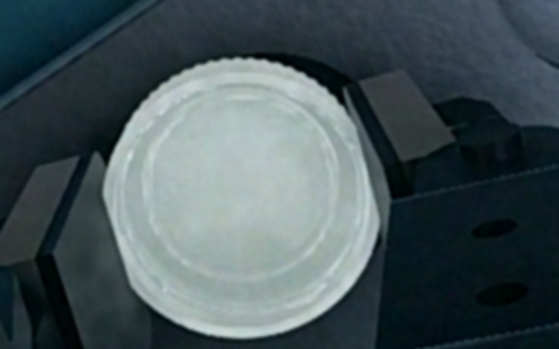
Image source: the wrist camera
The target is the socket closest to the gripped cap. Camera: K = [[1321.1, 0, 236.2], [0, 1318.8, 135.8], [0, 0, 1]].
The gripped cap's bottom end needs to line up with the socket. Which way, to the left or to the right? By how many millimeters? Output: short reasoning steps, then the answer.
Leading end at [240, 180], socket at [269, 181]
Gap along the axis ≈ 0.7 mm
Pushed straight in, it lands at [240, 178]
Its miss has a component of 28.9 px to the left
Scale that way ≈ 8.68 px/mm
Offset = 28.9 / 8.68 = 3.3 mm
So: right, 3.3 mm

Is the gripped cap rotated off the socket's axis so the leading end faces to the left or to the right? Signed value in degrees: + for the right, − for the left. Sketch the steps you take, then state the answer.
Leading end at [240, 180]
10 mm back along its center line: [241, 206]
If it were straight, that would be at [241, 206]
The difference has a component of 0.2 px to the right
At about 9.32 px/mm, that's 0.2 / 9.32 = 0.0 mm
Its back end leans asin(0.0 / 10) = 0° that way
So: 0

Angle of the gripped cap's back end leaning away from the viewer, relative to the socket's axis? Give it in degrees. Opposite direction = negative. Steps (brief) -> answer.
Leading end at [240, 180]
10 mm back along its center line: [241, 206]
If it were straight, that would be at [241, 206]
The difference has a component of 0.5 px toward the viewer
At about 8.89 px/mm, that's 0.5 / 8.89 = 0.1 mm
Its back end leans asin(0.1 / 10) = 1° that way, so its leading end points away from the viewer
So: -1
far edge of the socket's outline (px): [277, 302]
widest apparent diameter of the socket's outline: 261 px
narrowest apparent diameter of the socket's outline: 249 px
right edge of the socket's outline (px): [400, 172]
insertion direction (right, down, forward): [-0.01, -0.25, 0.97]
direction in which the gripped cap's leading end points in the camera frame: [-0.01, -0.24, 0.97]
